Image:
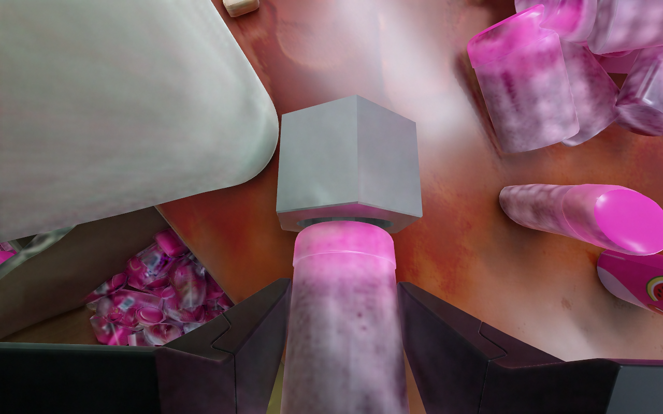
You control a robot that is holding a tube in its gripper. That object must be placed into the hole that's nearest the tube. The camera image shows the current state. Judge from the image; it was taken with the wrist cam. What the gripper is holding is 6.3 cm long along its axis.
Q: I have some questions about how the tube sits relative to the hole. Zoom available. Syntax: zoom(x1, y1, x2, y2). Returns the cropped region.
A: zoom(200, 134, 480, 414)
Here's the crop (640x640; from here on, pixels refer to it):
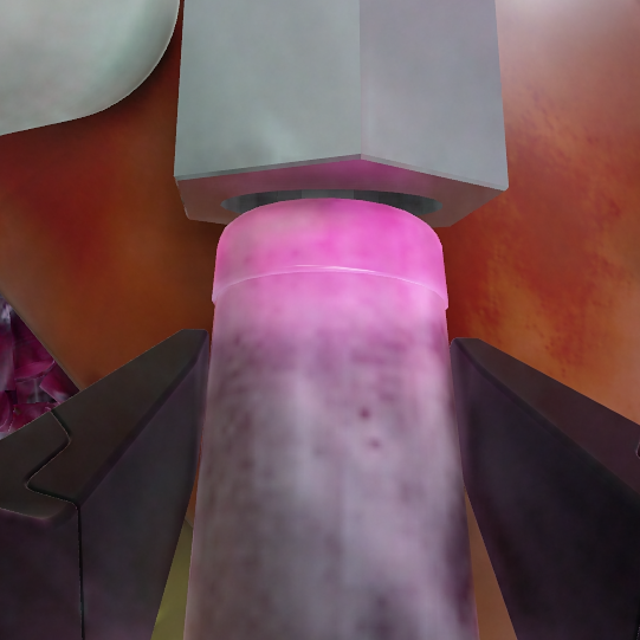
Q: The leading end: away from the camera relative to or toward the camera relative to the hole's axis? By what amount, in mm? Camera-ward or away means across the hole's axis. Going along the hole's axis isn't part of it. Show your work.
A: Leading end at [329, 225], hole at [331, 206]
Gap along the axis ≈ 4.9 mm
Pushed straight in, it lands at [329, 197]
Its miss has a component of 8.9 px toward the camera
Scale that way ≈ 1.26 px/mm
Offset = 8.9 / 1.26 = 7.1 mm
So: Toward, 7.1 mm
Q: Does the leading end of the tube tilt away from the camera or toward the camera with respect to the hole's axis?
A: Away
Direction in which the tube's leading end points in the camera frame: [0.02, -0.80, 0.59]
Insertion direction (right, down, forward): [0.01, -0.96, 0.27]
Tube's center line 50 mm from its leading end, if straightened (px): [330, 549]
